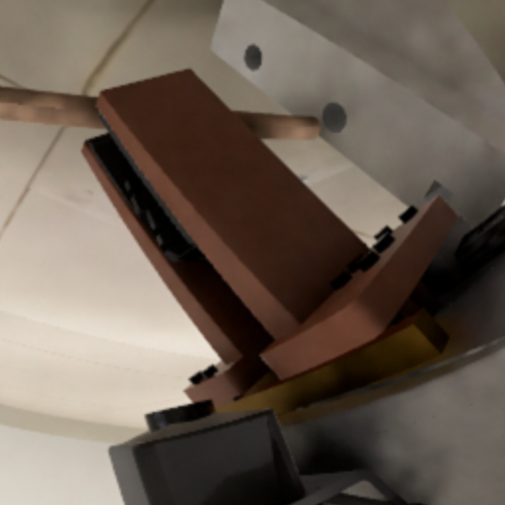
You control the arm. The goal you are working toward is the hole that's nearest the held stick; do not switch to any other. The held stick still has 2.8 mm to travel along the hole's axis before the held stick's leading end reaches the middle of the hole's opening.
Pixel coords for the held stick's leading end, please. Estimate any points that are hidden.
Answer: (312, 128)
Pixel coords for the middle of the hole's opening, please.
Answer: (334, 117)
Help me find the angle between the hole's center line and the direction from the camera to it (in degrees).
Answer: 38
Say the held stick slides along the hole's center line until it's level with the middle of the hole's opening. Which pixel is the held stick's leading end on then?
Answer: (318, 126)
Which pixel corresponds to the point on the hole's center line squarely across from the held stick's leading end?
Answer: (328, 118)
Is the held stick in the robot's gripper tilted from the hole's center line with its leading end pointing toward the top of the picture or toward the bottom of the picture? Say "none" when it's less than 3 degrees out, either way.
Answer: Down
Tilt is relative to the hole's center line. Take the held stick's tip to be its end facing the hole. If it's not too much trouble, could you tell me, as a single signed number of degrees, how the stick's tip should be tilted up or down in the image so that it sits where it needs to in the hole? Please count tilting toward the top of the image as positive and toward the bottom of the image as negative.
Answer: +12°
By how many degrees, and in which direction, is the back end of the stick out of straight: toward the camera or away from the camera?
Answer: 8°, away from the camera
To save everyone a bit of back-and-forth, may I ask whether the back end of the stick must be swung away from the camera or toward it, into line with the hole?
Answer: Toward
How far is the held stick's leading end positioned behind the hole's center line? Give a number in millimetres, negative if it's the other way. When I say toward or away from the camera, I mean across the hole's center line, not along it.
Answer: 6.7
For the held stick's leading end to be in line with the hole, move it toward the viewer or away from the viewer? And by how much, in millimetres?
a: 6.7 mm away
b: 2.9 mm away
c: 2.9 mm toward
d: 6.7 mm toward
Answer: d
